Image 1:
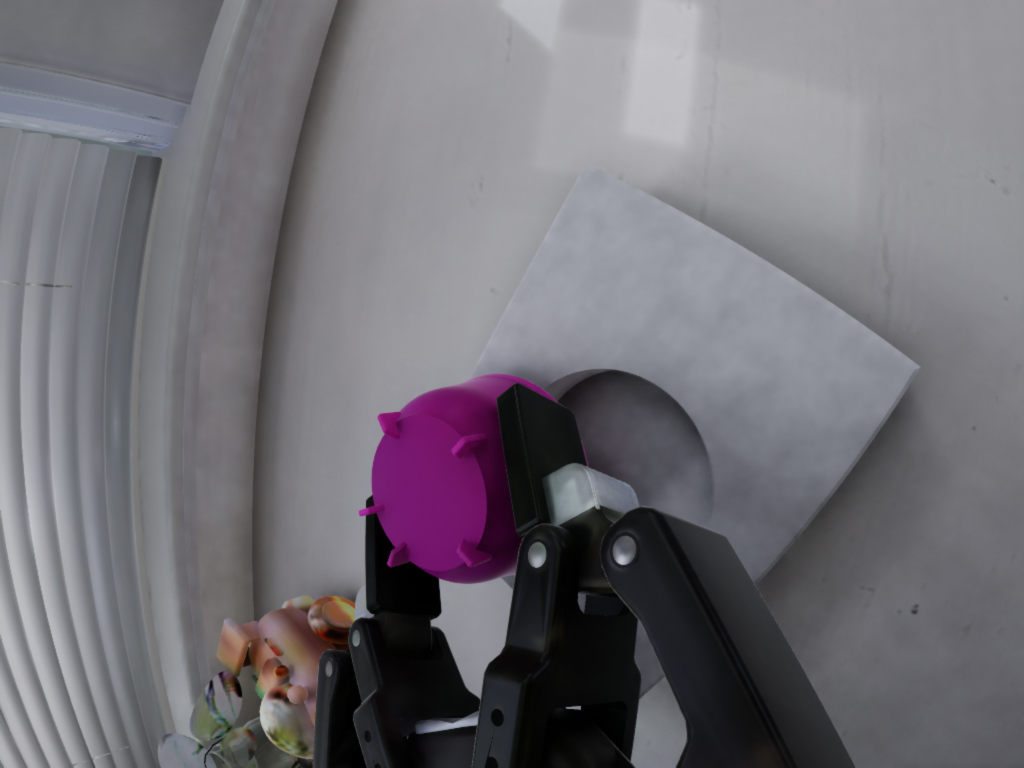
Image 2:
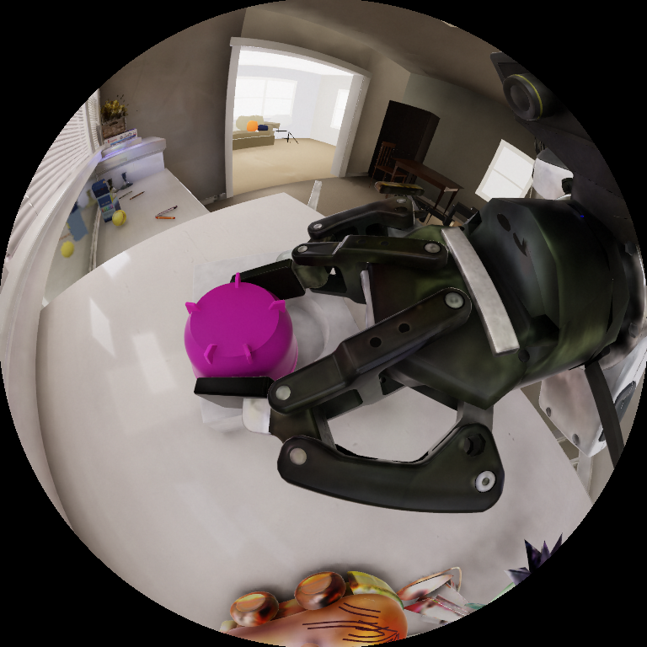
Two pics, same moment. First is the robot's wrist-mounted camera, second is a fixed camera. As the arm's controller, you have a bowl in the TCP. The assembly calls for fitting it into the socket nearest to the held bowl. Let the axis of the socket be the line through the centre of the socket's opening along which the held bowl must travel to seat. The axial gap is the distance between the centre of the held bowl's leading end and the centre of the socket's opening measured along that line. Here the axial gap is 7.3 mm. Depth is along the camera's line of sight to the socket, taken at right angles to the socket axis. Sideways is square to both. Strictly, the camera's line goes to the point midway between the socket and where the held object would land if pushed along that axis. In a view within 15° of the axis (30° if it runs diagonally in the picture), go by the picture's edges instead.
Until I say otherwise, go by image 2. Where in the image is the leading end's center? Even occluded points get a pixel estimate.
(243, 350)
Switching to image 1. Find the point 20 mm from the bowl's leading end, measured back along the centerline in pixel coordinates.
(453, 487)
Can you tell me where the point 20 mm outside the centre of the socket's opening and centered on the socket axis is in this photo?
(565, 499)
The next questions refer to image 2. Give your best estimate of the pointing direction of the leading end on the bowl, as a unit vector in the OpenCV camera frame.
[-0.16, 0.57, 0.80]
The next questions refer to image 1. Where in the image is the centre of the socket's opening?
(599, 484)
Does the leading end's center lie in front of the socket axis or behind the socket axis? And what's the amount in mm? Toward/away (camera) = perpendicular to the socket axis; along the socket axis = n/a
27 mm behind
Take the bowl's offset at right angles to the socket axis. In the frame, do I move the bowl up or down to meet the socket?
down
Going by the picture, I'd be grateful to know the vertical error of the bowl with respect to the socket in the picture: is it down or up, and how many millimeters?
Up, 11 mm
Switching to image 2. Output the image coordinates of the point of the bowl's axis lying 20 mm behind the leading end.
(237, 330)
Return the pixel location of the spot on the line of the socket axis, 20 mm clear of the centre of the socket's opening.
(279, 305)
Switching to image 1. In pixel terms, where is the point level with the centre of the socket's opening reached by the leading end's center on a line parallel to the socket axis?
(512, 472)
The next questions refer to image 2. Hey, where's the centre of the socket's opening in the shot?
(278, 325)
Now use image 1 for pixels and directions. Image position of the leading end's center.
(498, 476)
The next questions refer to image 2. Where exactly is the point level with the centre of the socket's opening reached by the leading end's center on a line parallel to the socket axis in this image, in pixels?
(244, 356)
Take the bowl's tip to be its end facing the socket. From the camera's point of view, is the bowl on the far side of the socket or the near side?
The near side
